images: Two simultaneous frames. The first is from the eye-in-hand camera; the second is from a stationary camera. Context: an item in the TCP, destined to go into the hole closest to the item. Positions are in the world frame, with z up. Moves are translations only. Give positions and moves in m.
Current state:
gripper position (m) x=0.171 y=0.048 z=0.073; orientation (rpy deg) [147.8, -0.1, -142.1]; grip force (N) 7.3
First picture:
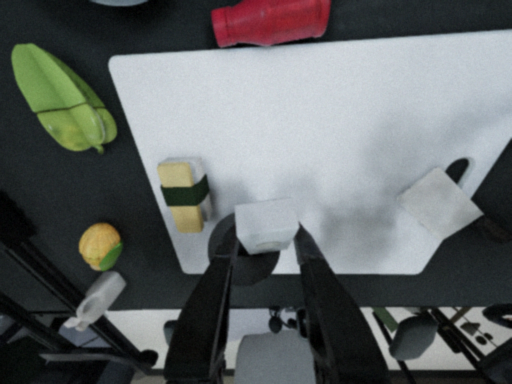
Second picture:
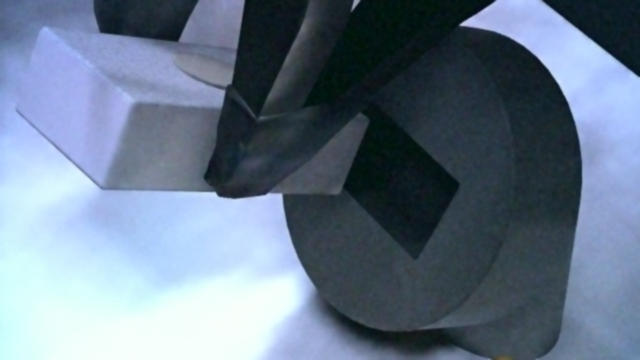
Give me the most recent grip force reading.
7.3 N

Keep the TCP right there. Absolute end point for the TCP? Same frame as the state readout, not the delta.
x=0.171 y=0.048 z=0.073
